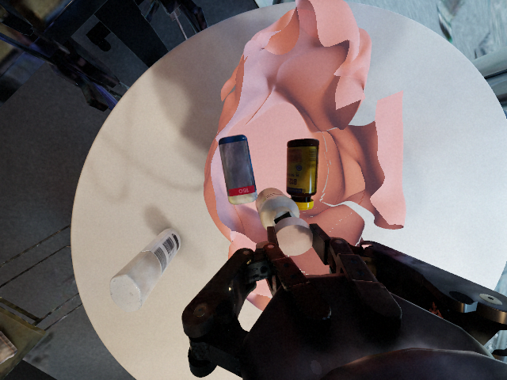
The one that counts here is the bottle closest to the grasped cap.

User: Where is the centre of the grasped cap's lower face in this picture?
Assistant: (291, 232)

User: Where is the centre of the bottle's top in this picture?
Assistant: (284, 222)

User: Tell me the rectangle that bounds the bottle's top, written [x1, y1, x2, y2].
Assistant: [272, 210, 297, 234]

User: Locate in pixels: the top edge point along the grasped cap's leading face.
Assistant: (292, 216)

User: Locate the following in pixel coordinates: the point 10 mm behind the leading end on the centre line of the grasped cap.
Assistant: (293, 239)

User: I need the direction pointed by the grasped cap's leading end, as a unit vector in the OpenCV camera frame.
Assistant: [0.03, -0.39, 0.92]

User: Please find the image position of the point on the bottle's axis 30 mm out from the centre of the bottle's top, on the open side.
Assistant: (293, 234)

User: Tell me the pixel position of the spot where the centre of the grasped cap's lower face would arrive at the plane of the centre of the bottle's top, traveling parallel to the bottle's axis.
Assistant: (284, 222)

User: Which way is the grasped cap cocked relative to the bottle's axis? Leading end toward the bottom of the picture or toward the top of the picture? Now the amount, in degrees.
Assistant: Up, 12°

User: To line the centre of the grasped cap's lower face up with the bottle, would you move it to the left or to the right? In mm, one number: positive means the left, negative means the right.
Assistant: -1.0

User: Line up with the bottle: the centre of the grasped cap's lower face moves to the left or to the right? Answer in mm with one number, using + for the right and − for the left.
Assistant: 1.0
